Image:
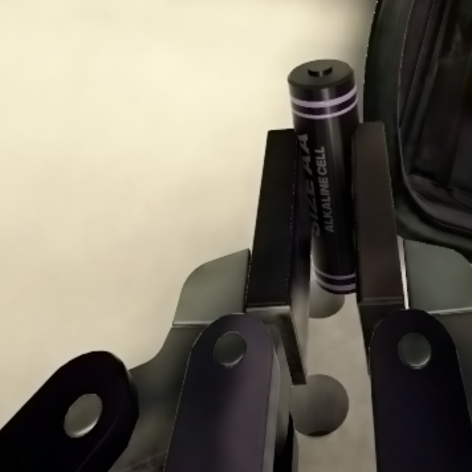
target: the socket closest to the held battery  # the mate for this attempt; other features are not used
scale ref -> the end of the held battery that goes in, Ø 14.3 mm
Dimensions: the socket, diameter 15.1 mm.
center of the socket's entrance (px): (317, 403)
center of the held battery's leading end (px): (344, 270)
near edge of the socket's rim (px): (318, 436)
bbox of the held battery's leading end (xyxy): [313, 247, 375, 297]
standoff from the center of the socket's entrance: 33.4 mm
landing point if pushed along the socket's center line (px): (352, 399)
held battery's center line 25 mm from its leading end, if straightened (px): (338, 168)
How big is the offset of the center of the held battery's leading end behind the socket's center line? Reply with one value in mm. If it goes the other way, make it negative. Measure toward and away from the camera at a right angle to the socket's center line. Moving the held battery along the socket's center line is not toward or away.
+0.3
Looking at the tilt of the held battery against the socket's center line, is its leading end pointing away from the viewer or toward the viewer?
away
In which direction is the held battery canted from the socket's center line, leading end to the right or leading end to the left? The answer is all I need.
right
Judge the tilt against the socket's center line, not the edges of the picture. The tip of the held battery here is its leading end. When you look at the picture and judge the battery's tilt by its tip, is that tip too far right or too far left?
The tip is too far right.
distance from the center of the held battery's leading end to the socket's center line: 8.5 mm
